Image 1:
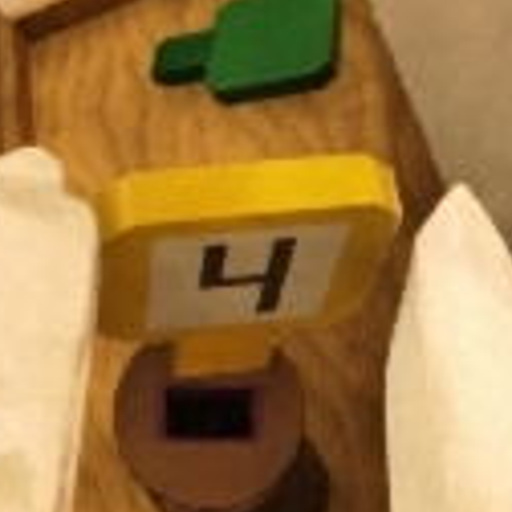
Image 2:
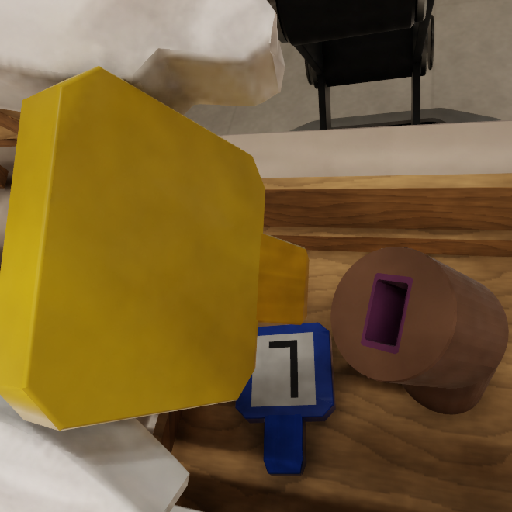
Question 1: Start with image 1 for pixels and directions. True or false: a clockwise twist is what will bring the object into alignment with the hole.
True
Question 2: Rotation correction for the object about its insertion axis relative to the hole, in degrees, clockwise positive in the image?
+9
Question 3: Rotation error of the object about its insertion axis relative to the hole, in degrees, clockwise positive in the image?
-9
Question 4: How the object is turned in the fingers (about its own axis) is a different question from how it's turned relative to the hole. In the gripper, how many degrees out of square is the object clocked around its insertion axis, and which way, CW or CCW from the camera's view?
10° CCW
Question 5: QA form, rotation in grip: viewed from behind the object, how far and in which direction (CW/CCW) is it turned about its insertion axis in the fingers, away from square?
10° CCW
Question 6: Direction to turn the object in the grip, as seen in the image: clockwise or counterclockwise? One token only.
clockwise
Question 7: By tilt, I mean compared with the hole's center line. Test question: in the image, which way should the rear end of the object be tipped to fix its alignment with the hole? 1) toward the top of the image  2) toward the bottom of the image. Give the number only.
2
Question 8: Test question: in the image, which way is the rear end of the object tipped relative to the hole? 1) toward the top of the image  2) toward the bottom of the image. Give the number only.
1
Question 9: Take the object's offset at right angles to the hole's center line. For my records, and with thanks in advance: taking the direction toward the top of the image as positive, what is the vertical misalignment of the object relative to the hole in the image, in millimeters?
+2.0 mm
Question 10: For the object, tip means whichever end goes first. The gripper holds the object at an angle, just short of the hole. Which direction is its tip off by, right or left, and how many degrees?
Left, 4 degrees
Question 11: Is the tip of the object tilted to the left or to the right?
The tip is tilted to the left.
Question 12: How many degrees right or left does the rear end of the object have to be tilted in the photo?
4° left.
